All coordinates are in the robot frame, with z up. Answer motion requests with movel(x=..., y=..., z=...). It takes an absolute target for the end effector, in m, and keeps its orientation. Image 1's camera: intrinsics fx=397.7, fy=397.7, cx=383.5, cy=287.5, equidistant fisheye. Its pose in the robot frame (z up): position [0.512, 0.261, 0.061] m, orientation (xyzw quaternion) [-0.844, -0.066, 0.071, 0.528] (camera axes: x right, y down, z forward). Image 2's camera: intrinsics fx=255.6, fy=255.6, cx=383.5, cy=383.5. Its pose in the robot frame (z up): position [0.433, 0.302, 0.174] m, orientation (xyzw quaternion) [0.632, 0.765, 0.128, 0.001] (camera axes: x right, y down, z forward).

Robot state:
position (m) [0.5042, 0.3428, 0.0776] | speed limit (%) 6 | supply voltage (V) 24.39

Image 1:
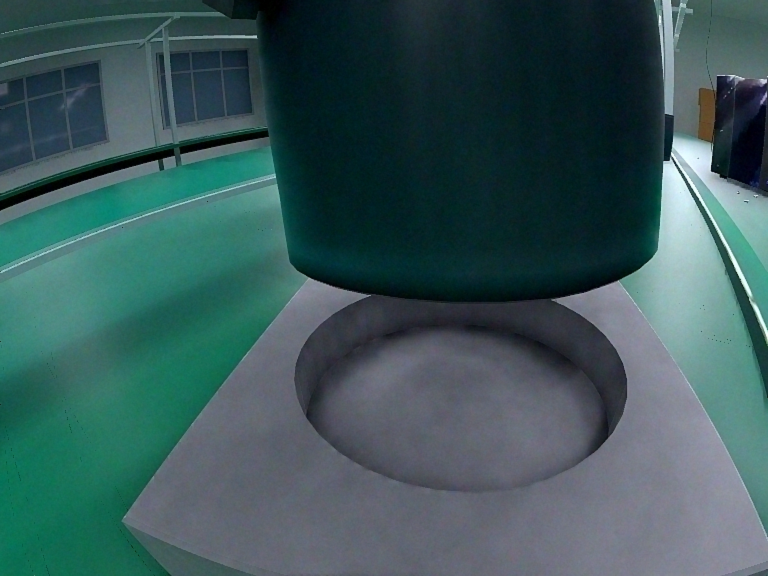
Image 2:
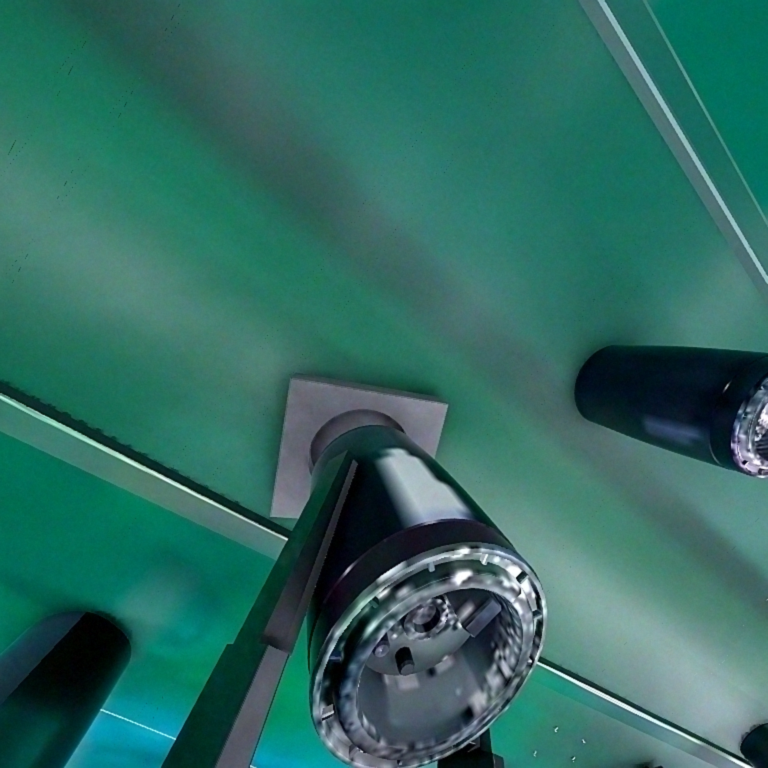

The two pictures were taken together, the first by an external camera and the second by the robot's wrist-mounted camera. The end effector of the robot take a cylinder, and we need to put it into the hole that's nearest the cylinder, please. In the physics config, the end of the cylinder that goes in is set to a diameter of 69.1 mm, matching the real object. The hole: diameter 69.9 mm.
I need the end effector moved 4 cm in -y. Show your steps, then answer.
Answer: Now at [0.5042, 0.3428, 0.0776]
Move by [0.0000, -0.0400, 0.0000]
x: 0.5042 + 0.0000 = 0.5042
y: 0.3428 - 0.0400 = 0.3028
z: 0.0776 + 0.0000 = 0.0776
=> movel(x=0.5042, y=0.3028, z=0.0776)
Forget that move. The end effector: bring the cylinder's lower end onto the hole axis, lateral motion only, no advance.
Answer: movel(x=0.5034, y=0.3386, z=0.0776)
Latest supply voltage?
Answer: 24.39 V
